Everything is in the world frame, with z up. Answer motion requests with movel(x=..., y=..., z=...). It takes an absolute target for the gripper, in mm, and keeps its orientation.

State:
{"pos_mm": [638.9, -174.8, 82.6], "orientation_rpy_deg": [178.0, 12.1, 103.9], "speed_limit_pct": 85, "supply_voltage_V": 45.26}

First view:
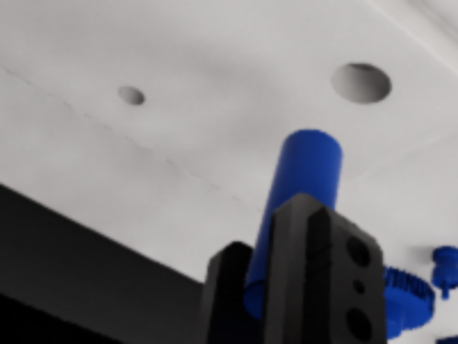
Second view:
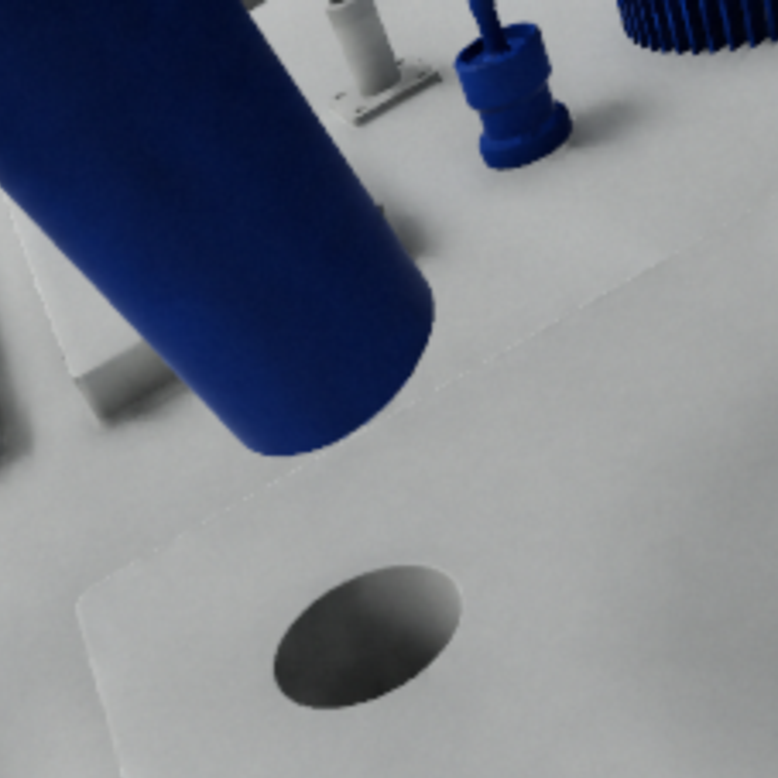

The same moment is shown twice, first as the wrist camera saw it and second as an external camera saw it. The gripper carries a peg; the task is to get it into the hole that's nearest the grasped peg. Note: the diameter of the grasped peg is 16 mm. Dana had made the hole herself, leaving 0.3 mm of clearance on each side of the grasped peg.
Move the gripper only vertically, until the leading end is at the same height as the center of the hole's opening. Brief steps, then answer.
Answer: Now at [638.9, -174.8, 82.6]
Move by [0.0, 0.0, -24.8]
x: 638.9 + 0.0 = 638.9
y: -174.8 + 0.0 = -174.8
z: 82.6 - 24.8 = 57.8
Answer: movel(x=638.9, y=-174.8, z=57.8)
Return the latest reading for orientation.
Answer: [178.0, 12.1, 103.9]
